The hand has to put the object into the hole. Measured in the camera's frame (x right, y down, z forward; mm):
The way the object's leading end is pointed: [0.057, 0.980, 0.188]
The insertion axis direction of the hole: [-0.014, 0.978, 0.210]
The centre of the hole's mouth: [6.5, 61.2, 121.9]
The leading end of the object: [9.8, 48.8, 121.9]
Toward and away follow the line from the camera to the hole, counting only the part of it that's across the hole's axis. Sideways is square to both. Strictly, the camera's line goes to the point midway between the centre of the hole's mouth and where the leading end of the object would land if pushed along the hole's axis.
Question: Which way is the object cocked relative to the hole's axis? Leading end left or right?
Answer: right
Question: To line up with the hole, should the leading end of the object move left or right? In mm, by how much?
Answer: left, 2.9 mm
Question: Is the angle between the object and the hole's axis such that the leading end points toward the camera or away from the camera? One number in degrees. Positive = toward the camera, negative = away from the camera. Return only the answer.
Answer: 1
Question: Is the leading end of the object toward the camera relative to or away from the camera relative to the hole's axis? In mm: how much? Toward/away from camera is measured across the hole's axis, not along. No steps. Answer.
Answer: away, 2.8 mm
